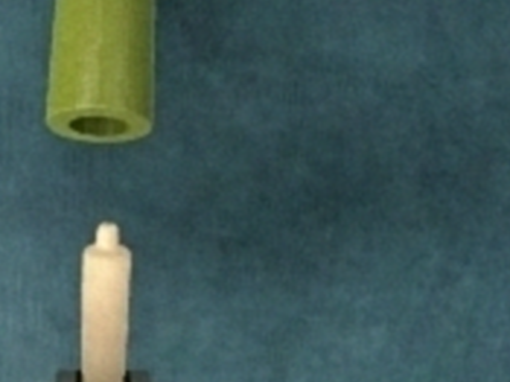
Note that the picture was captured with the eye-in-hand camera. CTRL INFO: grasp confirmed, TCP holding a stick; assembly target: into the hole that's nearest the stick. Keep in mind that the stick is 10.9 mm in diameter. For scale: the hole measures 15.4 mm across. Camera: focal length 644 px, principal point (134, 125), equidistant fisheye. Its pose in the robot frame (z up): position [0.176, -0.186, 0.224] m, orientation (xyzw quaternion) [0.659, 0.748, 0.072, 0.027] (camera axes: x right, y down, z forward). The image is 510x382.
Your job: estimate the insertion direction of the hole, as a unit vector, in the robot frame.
[-0.89, -0.06, -0.45]
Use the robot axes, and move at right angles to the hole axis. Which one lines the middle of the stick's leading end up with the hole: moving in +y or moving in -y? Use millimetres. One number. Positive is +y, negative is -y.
-2.7
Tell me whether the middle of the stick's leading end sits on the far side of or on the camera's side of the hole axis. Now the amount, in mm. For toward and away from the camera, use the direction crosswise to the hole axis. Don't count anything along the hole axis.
Can't tell exactly from this view: probably between 8.0 mm to the camera's side and 2.0 mm to the far side. I'd look again from closer, or from another side.
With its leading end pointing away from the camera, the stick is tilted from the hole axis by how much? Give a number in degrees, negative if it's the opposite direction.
-29
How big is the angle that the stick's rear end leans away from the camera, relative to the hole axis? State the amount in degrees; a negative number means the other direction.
+29
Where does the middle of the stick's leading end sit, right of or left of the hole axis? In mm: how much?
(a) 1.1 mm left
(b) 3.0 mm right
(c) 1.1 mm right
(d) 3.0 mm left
b
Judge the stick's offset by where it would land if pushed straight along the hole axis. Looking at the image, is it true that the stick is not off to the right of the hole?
No
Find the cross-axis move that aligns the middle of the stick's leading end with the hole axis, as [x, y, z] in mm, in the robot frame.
[2.7, -2.7, -4.9]
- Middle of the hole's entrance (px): (99, 126)
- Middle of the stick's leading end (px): (107, 225)
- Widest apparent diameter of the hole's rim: 63 px
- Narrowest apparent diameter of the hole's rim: 20 px
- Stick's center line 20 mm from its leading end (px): (105, 303)
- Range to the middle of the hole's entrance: 16.0 cm
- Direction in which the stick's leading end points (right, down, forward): [0.05, -0.98, -0.17]
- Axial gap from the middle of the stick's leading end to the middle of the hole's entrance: 25.6 mm
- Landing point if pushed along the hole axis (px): (112, 119)
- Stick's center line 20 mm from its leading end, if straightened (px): (104, 312)
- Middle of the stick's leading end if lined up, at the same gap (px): (94, 228)
